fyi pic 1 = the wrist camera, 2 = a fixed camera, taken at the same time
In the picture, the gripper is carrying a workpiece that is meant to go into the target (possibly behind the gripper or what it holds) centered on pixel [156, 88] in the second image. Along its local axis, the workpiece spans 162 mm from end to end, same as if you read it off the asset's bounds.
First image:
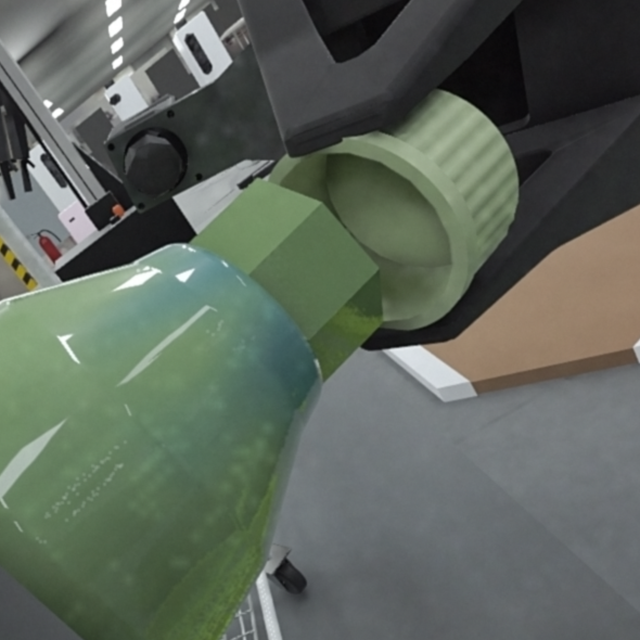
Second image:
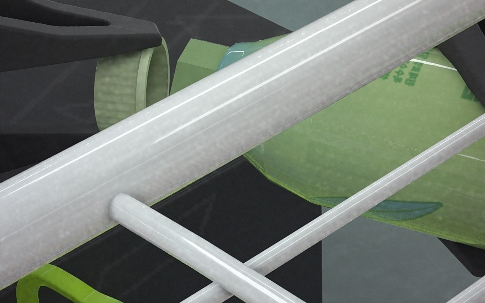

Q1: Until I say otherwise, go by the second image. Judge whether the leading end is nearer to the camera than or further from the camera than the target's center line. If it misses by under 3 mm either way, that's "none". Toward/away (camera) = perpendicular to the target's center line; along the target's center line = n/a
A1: none
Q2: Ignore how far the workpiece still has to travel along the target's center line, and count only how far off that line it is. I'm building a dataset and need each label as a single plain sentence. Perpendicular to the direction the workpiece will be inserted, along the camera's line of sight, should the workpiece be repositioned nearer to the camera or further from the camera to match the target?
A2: It should be repositioned further from the camera.
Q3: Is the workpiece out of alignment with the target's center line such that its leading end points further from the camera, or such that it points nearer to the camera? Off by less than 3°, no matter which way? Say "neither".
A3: Further
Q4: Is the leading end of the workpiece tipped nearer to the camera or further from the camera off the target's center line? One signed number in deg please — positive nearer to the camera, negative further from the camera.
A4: -7
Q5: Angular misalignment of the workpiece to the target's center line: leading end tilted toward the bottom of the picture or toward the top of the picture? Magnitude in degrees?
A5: 9° up
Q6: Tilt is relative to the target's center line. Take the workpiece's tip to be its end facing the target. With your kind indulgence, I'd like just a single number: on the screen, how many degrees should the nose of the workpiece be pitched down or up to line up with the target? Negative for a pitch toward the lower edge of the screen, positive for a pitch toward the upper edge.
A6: -9°
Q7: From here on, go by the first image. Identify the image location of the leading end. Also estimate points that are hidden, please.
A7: (304, 259)
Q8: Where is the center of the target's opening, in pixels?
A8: (354, 242)
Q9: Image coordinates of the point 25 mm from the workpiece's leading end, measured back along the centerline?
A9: (177, 386)
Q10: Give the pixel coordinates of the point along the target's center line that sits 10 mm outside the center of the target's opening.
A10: (314, 285)
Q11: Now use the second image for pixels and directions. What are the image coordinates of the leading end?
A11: (187, 79)
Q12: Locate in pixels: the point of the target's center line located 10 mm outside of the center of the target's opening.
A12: (188, 91)
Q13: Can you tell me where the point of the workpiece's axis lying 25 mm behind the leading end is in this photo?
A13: (264, 98)
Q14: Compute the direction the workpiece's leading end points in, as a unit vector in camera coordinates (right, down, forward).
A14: [-0.93, -0.24, 0.29]
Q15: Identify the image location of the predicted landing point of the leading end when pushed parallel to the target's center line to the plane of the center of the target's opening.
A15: (156, 77)
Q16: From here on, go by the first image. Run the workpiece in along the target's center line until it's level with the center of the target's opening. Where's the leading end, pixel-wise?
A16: (343, 219)
